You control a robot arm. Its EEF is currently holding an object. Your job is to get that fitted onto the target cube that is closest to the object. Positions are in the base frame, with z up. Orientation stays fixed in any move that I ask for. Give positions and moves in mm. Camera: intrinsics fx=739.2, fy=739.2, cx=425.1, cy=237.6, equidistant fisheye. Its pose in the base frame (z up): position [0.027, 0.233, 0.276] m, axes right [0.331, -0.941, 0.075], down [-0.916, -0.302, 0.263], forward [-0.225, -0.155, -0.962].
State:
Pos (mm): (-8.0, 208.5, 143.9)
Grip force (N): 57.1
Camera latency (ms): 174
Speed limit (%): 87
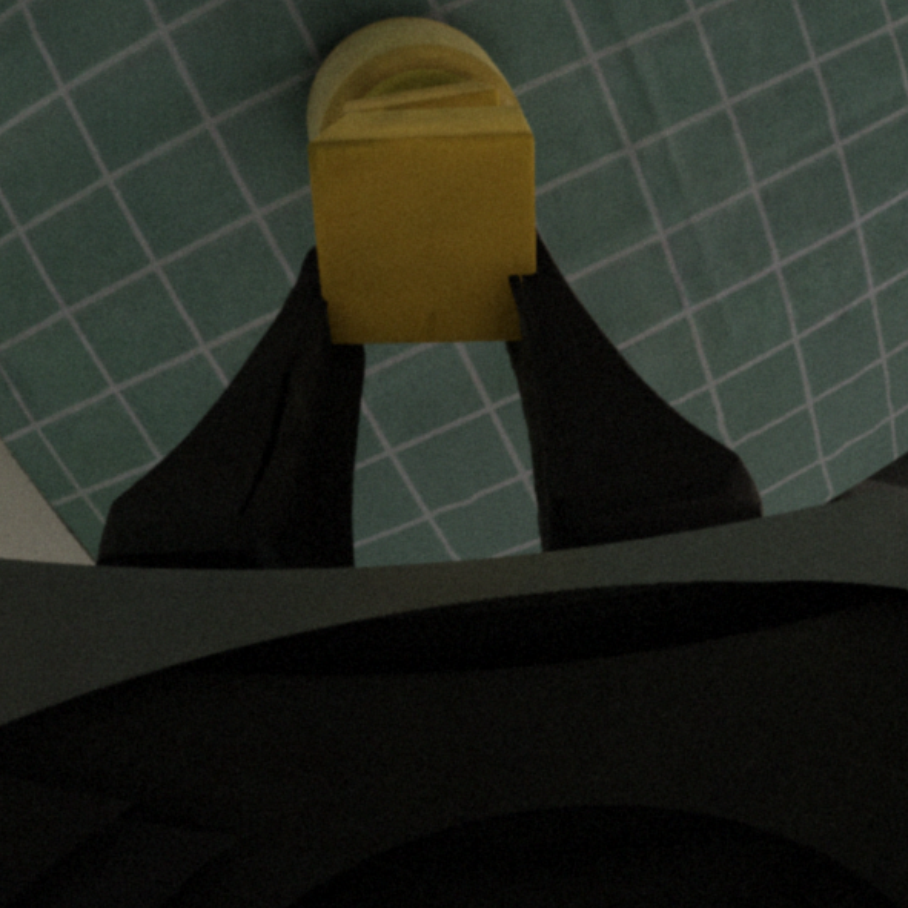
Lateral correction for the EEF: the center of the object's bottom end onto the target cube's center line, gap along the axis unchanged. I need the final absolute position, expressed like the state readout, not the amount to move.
(-7.4, 208.5, 143.9)
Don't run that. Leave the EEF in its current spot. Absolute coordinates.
(-8.0, 208.5, 143.9)
